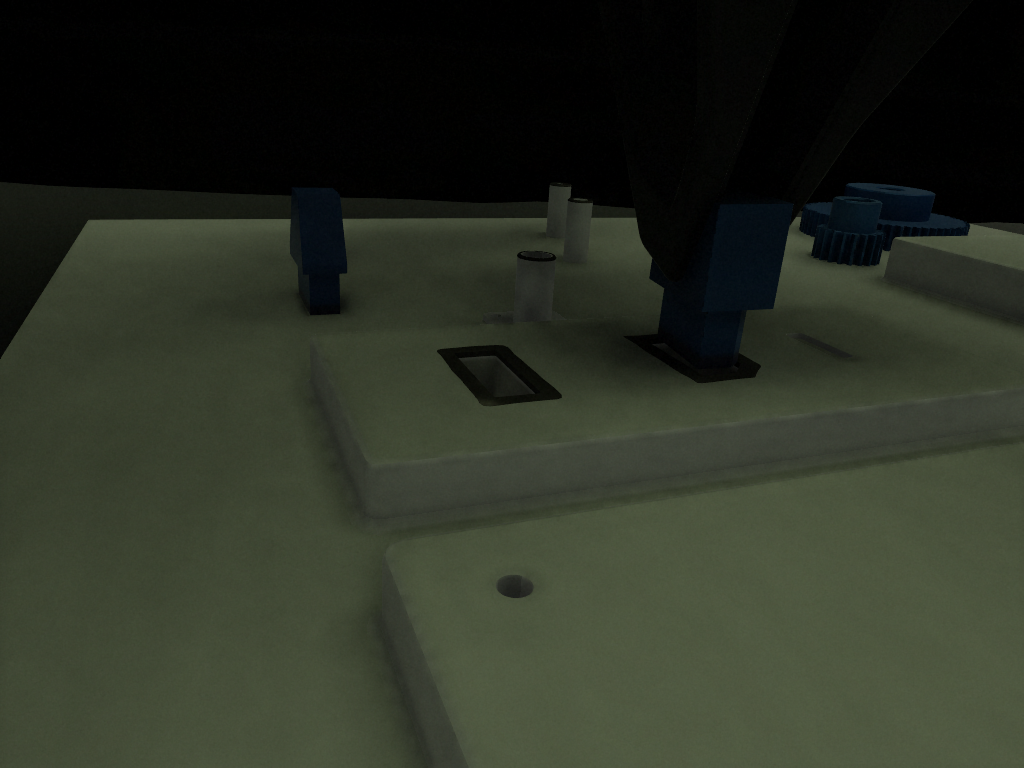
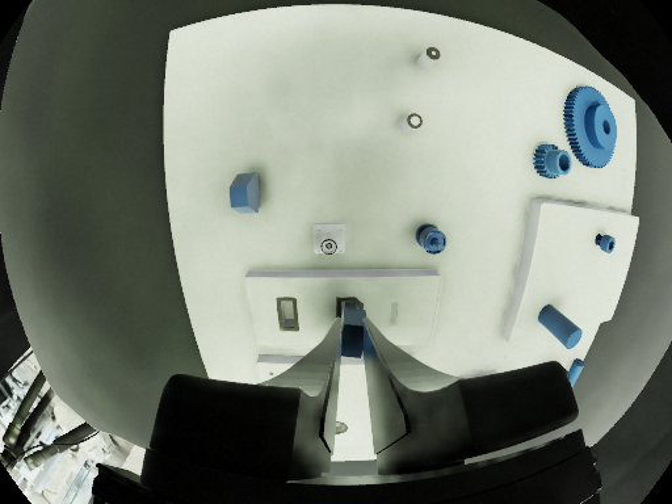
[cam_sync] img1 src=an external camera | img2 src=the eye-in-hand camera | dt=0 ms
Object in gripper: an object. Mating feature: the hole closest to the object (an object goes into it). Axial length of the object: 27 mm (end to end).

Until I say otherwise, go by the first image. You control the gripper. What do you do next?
It's lined up and straight, so push it straight in.
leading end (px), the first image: (697, 351)
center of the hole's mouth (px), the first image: (696, 354)
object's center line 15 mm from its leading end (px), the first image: (710, 266)
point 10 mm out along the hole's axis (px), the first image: (705, 298)
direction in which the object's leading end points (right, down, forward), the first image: [-0.05, 0.93, 0.37]
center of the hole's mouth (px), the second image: (349, 314)
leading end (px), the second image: (350, 314)
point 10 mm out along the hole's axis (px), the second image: (350, 323)
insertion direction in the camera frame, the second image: [-0.01, -0.32, 0.95]
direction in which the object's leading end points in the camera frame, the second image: [0.00, -0.32, 0.95]
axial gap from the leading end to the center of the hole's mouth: 0.5 mm
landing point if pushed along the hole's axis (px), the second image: (350, 314)
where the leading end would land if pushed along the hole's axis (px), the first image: (697, 354)

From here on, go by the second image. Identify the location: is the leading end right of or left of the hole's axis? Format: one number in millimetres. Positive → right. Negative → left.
0.3

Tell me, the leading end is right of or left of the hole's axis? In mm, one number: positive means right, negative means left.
0.3
